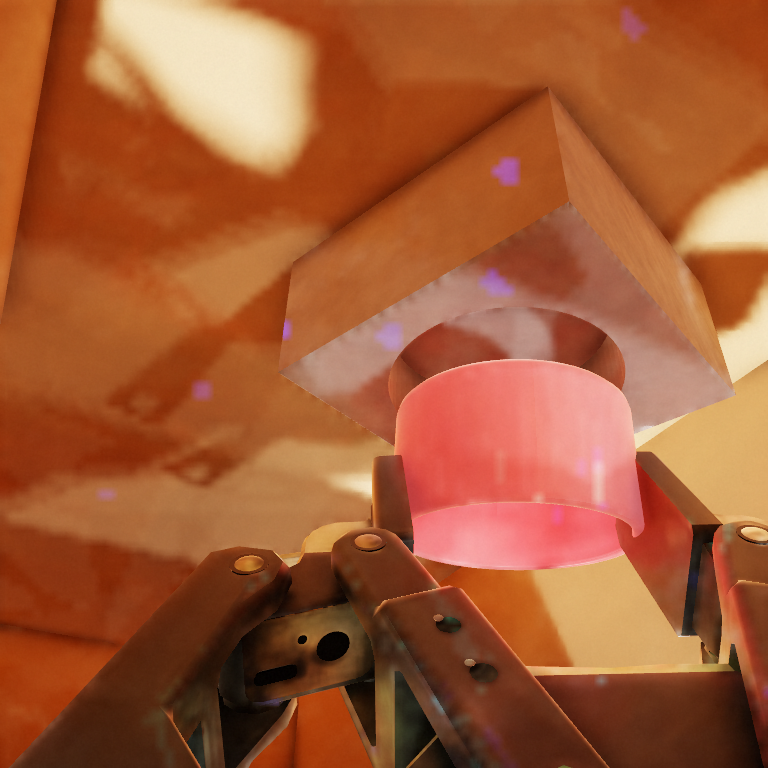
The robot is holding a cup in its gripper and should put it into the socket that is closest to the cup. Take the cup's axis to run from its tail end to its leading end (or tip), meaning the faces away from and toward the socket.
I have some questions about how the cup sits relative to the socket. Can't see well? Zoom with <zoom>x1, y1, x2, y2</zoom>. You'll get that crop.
<zoom>250, 140, 660, 550</zoom>
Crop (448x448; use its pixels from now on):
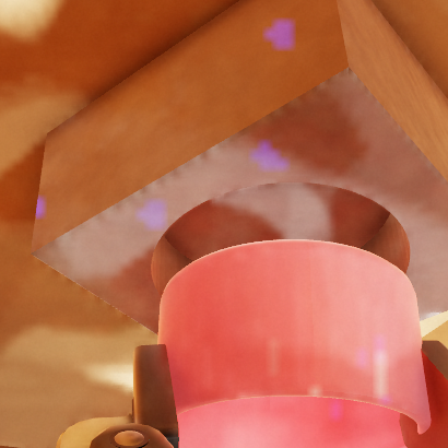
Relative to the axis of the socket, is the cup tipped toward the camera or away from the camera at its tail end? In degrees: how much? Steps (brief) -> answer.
If it were straight, the cup would be seen about 55° from end-on
It's seen about 65° from end-on
Its tail end leans 65 - 55 = 10° away from the camera, so its leading end points toward the camera
Final answer: away, 10 deg
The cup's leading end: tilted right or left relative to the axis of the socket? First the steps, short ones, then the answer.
Leading end at [285, 293]
30 mm back along its center line: [289, 431]
If it were straight, that would be at [297, 421]
The difference has a component of 8.6 px left
At about 5.25 px/mm, that's 8.6 / 5.25 = 1.6 mm
Its tail end leans asin(1.6 / 30) = 3° that way, so its leading end points right
Final answer: right
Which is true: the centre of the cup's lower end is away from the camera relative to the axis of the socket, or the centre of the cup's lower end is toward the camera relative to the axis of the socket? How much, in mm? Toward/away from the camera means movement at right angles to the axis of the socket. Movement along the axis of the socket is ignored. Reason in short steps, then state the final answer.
Leading end at [285, 293], socket at [278, 269]
Gap along the axis ≈ 6.6 mm
Pushed straight in, it lands at [282, 268]
Its miss has a component of 0.8 px toward the camera
Scale that way ≈ 2.76 px/mm
Offset = 0.8 / 2.76 = 0.3 mm
Final answer: toward, 0.3 mm
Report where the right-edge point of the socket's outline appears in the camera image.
[410, 258]
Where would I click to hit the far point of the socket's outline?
[284, 337]
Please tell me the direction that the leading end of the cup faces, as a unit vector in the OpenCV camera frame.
[0.05, -0.89, 0.46]
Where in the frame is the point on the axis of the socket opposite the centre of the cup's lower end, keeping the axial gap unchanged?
[280, 294]
